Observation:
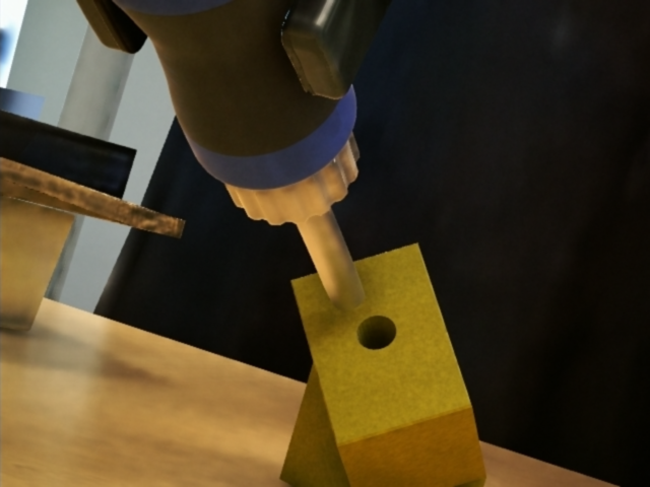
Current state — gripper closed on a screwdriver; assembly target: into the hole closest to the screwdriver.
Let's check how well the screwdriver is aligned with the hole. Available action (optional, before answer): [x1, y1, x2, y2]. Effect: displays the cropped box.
[280, 230, 440, 390]
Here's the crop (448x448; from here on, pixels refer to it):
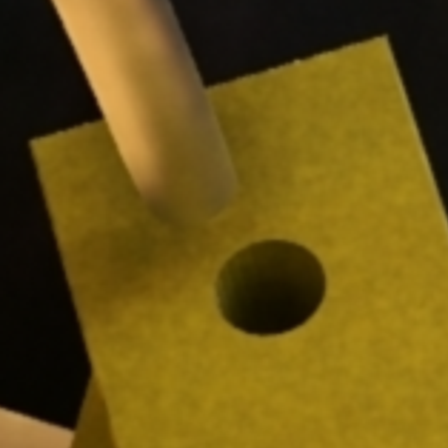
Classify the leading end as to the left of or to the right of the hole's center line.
Left
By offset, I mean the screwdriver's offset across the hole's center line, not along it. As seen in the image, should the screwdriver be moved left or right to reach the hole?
Right
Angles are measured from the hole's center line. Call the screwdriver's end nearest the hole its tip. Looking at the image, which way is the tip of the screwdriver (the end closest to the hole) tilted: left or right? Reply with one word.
right
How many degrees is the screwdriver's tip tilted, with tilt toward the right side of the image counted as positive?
3°
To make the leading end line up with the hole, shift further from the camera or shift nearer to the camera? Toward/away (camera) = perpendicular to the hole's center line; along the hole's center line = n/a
Nearer
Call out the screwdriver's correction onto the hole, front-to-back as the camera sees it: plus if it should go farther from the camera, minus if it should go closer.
-7.1 mm
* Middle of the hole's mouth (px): [270, 287]
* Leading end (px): [189, 186]
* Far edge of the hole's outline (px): [256, 241]
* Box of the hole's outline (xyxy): [214, 239, 325, 335]
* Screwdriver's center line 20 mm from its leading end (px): [136, 60]
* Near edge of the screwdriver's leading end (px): [200, 226]
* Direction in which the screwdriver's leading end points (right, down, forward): [0.22, 0.52, 0.83]
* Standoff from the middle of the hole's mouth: 6.8 mm
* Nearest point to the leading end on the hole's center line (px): [258, 245]
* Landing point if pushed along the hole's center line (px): [202, 229]
